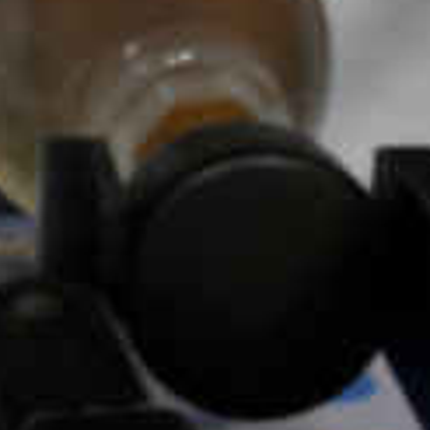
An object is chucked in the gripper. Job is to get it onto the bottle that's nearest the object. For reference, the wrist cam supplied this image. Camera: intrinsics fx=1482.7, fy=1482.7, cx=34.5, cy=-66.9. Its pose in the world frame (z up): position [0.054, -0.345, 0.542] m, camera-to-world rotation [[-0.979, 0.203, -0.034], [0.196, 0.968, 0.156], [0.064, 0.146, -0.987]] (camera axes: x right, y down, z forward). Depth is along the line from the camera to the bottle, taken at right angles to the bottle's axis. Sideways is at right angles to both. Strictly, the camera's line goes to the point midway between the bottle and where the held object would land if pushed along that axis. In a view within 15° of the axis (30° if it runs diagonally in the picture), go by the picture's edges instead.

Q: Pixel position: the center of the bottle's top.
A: (211, 176)
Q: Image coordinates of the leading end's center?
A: (238, 251)
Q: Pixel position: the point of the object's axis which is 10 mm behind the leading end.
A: (255, 278)
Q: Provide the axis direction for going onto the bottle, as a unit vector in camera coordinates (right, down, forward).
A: [-0.06, -0.15, 0.99]
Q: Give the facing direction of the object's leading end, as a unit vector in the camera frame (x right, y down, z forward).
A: [-0.04, -0.07, 1.00]
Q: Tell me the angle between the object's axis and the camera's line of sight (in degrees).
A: 19 degrees
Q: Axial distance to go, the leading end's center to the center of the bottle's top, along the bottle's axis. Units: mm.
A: 32.1 mm
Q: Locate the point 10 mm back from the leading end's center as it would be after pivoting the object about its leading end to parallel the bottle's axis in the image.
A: (257, 285)
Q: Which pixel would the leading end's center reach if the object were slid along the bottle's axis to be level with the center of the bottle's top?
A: (189, 164)
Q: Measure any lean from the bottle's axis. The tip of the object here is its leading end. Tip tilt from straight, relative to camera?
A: 5° away from the camera.
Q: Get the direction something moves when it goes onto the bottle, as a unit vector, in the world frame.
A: [0.00, 0.00, -1.00]
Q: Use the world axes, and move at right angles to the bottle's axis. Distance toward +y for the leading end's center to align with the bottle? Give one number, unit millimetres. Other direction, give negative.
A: 2.3
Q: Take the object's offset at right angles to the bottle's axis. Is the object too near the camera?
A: Yes
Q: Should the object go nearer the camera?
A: No
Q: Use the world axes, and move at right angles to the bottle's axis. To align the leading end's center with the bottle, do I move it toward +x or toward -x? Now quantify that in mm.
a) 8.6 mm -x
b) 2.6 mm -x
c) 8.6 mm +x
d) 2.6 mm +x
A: b
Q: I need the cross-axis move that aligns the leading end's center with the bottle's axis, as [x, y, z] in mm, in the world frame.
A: [-2.6, 2.3, 0.0]
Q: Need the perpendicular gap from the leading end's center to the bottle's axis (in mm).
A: 3.4 mm
